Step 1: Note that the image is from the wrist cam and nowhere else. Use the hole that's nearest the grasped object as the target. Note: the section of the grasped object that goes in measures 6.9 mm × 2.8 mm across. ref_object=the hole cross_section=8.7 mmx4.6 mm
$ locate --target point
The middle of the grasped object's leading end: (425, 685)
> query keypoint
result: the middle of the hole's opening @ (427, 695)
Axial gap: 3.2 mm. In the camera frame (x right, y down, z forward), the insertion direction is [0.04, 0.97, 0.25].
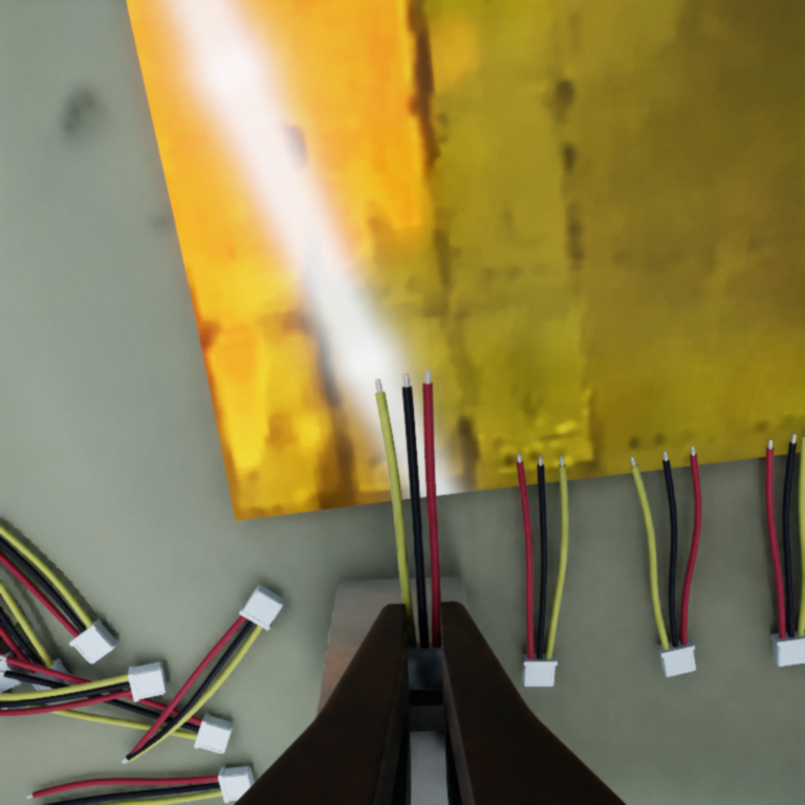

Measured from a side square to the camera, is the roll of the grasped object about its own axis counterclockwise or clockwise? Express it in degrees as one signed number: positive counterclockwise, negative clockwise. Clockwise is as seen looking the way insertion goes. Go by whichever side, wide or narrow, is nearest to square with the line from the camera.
-3
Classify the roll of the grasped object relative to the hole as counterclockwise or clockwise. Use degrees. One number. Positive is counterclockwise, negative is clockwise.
-4
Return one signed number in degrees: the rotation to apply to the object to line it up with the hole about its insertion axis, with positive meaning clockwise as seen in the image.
-4
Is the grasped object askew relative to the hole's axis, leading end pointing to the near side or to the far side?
near side
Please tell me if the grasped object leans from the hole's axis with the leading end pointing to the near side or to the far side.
near side
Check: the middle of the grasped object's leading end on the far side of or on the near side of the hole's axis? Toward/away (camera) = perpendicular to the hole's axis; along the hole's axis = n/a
near side
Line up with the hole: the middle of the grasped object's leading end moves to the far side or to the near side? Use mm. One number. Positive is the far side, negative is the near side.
2
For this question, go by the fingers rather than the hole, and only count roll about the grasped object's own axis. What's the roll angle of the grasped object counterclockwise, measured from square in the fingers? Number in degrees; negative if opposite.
-2
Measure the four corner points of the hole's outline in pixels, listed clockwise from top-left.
(398, 687), (454, 685), (456, 704), (398, 706)
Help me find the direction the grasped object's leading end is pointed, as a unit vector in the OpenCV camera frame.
[0.04, 0.98, 0.20]
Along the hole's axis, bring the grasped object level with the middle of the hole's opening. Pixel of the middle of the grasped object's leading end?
(426, 703)
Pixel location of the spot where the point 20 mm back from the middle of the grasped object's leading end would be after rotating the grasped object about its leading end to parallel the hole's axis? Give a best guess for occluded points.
(421, 563)
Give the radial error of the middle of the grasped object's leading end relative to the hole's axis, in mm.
2 mm
